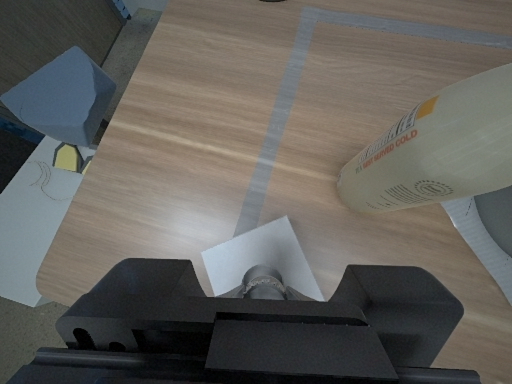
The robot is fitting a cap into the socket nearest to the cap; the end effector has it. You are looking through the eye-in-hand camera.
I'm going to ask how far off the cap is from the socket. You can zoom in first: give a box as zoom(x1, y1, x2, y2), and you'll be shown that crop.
zoom(220, 250, 320, 350)
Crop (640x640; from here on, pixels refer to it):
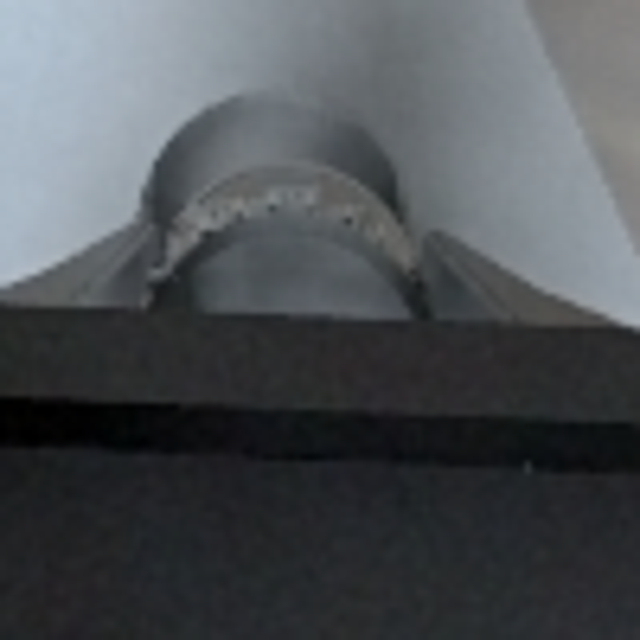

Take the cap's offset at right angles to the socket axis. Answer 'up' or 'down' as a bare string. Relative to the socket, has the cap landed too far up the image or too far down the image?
down

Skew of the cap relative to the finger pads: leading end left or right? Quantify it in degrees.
Can't tell exactly from this view: somewhere between 16° left and 22° right. I'd look again from closer, or from another side.

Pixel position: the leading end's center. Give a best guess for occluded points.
(287, 301)

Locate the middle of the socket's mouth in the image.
(273, 237)

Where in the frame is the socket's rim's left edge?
(135, 235)

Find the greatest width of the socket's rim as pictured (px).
301 px

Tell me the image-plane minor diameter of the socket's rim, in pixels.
276 px

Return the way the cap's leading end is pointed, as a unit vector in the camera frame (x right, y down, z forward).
[0.04, 0.24, 0.97]

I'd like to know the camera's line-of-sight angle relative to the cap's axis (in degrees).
15°

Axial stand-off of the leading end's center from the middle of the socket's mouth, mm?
Can't tell exactly from nearly end-on: about 0 to 18 mm. A look from the side would settle it.

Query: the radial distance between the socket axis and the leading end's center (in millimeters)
4.2 mm
